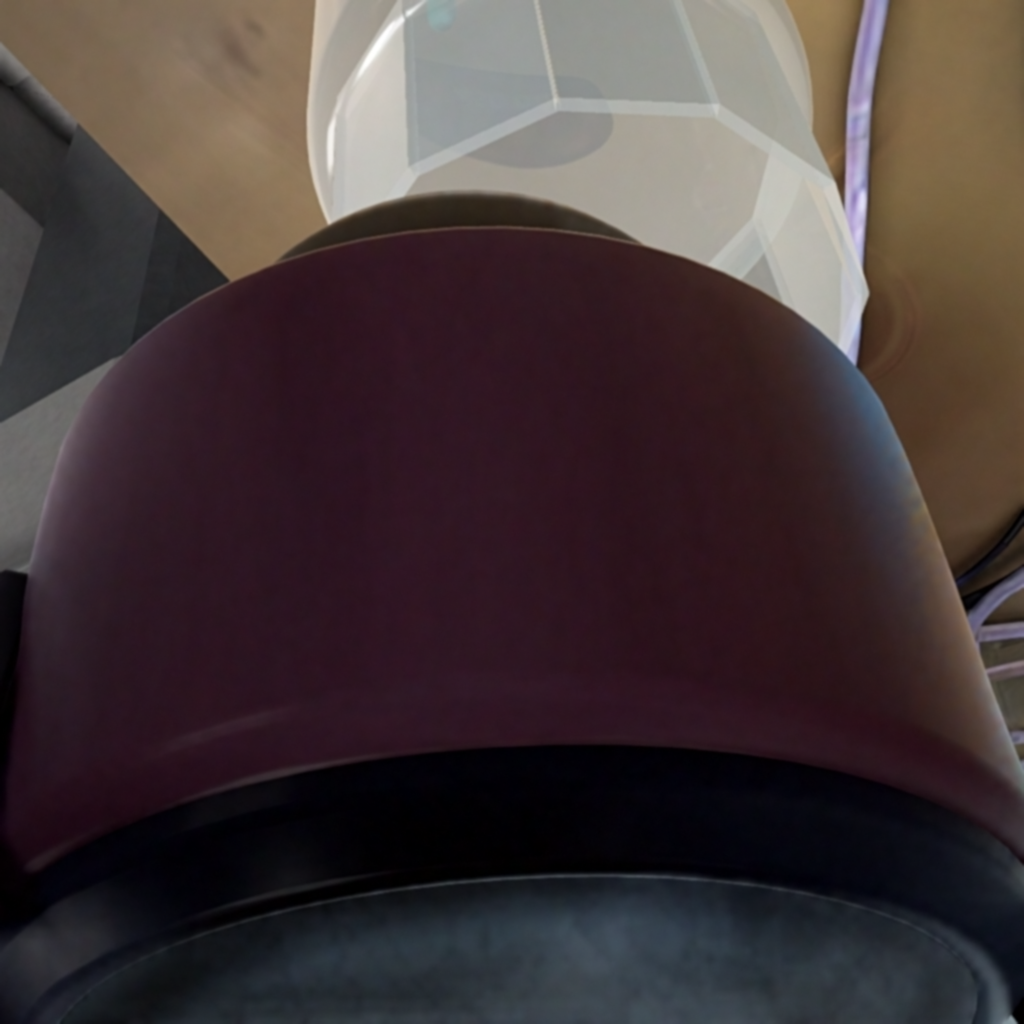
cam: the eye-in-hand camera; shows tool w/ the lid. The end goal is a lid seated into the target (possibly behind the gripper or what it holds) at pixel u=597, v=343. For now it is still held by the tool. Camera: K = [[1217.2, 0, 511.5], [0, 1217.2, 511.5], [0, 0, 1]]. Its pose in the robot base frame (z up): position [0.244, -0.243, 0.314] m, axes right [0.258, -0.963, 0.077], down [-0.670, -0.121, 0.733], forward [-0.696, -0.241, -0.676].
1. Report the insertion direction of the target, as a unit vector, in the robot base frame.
[0.00, 0.00, -1.00]
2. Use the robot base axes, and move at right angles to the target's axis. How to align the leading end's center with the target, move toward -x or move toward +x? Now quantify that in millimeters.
-x, 5.8 mm
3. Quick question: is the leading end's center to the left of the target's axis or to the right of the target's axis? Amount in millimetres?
left, 14.0 mm
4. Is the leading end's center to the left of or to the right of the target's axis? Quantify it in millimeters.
left, 14.0 mm
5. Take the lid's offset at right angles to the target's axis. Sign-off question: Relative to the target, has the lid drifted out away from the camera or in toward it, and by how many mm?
In toward the camera, 11.9 mm
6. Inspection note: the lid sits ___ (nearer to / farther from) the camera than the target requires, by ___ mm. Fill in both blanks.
Nearer to, 11.9 mm
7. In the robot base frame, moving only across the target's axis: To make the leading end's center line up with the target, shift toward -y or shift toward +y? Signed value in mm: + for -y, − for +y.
17.4
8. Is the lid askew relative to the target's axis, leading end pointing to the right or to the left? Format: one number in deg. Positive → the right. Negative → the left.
1
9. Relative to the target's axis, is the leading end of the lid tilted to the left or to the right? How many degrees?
right, 1 degree
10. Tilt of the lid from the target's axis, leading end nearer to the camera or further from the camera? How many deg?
0 degrees
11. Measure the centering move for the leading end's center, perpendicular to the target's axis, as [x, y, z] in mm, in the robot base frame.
[-5.8, -17.4, 0.0]
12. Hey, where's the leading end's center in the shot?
(469, 383)
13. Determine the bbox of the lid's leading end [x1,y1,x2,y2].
[230, 180, 701, 537]
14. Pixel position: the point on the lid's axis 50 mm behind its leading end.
(500, 855)
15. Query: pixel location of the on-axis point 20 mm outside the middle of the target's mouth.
(621, 467)
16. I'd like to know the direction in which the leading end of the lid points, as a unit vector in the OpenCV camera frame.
[-0.07, -0.74, 0.67]
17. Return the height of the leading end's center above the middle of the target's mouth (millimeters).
17.3 mm
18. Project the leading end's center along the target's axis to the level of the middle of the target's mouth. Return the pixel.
(460, 278)
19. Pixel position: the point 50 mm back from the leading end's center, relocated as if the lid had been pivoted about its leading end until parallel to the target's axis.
(506, 852)
